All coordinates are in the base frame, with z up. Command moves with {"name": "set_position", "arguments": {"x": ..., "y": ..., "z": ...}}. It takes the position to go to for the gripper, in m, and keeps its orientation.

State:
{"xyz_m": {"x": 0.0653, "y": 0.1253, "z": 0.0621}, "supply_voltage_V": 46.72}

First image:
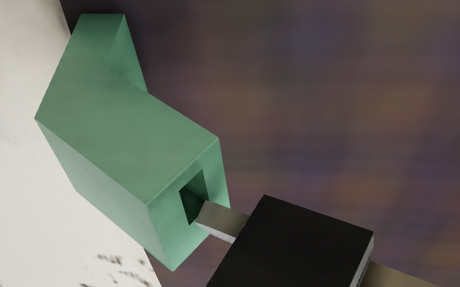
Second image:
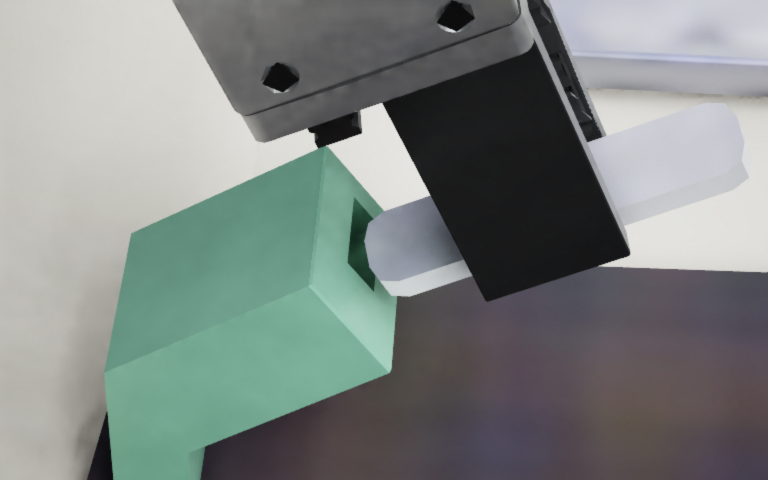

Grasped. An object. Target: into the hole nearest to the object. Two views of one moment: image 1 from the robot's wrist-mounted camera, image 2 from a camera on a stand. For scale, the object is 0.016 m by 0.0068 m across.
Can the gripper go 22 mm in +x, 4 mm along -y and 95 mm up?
{"name": "set_position", "arguments": {"x": 0.0873, "y": 0.1213, "z": 0.1571}}
